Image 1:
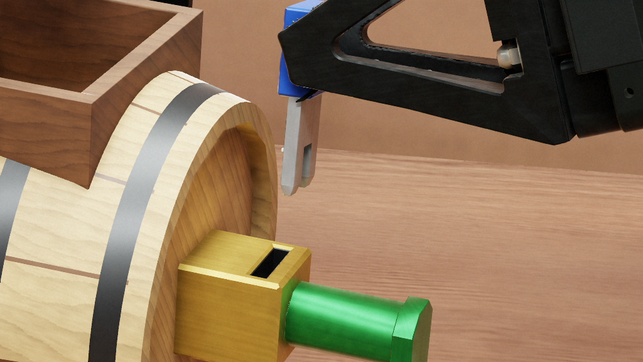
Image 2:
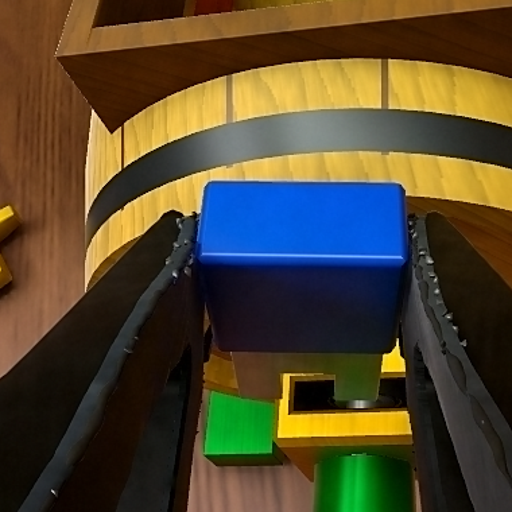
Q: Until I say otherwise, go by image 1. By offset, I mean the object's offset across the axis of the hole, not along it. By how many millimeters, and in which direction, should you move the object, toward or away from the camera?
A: 4.0 mm away from the camera
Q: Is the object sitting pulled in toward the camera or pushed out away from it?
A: Pulled in toward the camera, 4.0 mm.
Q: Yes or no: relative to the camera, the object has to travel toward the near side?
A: No
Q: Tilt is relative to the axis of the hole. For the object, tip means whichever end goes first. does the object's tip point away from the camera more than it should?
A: no
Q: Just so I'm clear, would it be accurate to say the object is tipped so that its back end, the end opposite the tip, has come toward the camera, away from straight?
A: No
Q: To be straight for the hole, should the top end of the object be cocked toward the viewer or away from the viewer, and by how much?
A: Toward the viewer, 12°
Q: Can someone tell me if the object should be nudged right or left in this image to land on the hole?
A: It should be nudged left.
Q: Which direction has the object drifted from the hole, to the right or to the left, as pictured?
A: It has drifted to the right.
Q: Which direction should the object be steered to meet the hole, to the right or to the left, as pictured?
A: It should be steered to the left.
